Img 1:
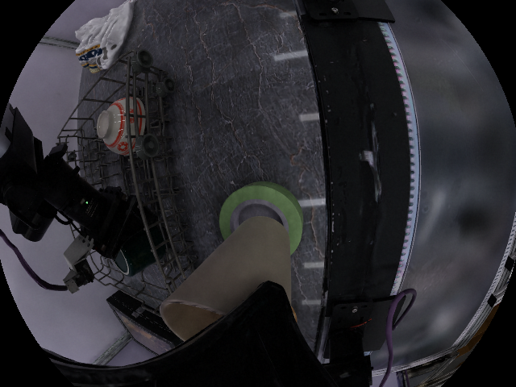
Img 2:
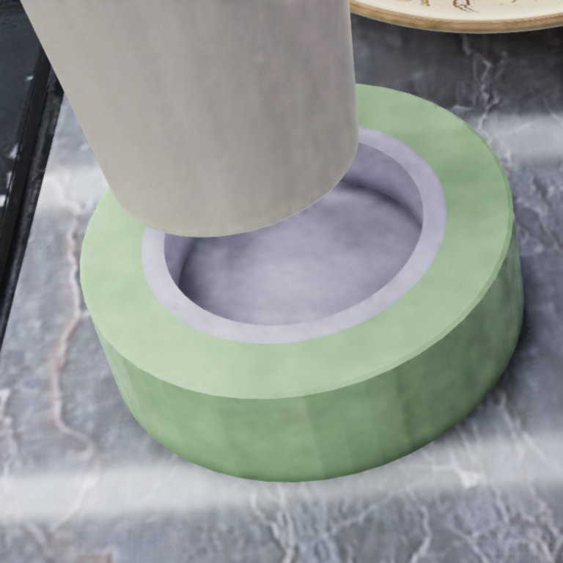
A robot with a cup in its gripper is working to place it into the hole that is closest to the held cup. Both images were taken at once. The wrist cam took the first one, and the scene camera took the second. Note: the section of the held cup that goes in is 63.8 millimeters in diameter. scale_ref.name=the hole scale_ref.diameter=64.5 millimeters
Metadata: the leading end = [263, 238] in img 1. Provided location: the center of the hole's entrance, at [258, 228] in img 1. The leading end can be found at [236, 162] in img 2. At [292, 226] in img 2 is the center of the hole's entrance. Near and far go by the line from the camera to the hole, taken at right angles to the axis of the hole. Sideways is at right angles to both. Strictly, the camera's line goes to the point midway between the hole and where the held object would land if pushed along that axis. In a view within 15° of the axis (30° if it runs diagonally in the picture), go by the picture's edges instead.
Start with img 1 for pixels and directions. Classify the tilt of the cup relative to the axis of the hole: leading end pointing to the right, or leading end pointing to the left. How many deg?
Left, 5 degrees
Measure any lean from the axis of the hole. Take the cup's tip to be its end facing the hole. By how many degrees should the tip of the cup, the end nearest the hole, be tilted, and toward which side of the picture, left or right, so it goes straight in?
5° to the right
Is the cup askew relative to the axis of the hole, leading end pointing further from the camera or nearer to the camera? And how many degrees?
Nearer, 5 degrees
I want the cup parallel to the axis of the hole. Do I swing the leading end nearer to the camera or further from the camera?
Further
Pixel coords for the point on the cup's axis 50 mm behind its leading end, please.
[251, 268]
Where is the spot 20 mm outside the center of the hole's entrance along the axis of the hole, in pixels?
[253, 235]
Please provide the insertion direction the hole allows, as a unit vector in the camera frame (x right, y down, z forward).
[0.28, -0.22, 0.94]
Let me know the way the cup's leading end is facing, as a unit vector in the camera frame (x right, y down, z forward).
[0.23, -0.33, 0.91]
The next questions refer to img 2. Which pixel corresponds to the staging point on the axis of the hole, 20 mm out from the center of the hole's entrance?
[277, 167]
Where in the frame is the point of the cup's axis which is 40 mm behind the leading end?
[199, 21]
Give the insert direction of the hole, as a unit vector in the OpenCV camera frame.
[0.18, 0.68, 0.71]
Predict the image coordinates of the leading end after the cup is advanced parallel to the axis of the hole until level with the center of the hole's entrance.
[250, 215]
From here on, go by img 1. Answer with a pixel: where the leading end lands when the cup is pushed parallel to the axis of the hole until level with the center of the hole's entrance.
[267, 232]
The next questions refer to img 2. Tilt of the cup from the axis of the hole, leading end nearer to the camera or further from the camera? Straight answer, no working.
Nearer
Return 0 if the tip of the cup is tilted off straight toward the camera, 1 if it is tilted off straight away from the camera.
0
